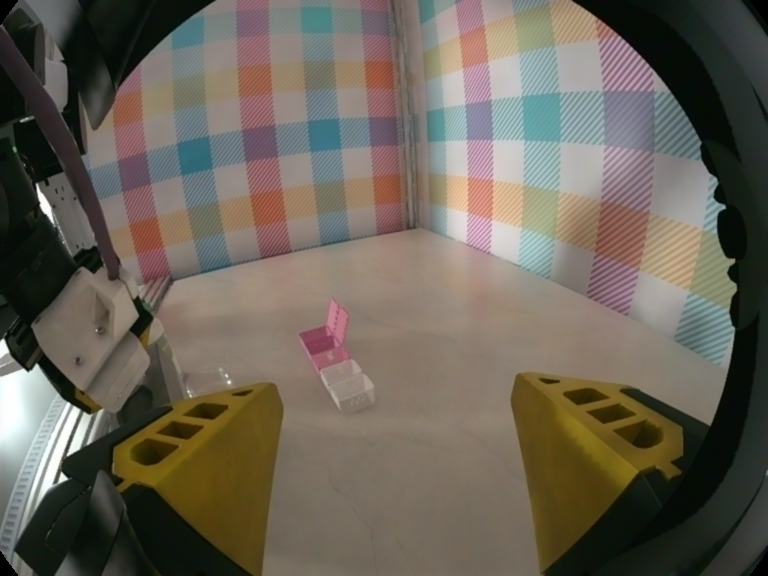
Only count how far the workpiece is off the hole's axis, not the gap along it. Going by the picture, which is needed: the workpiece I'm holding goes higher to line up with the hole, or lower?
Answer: lower
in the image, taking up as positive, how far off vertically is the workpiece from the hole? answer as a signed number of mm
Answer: +16 mm
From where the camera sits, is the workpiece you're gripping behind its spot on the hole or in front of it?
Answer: Behind
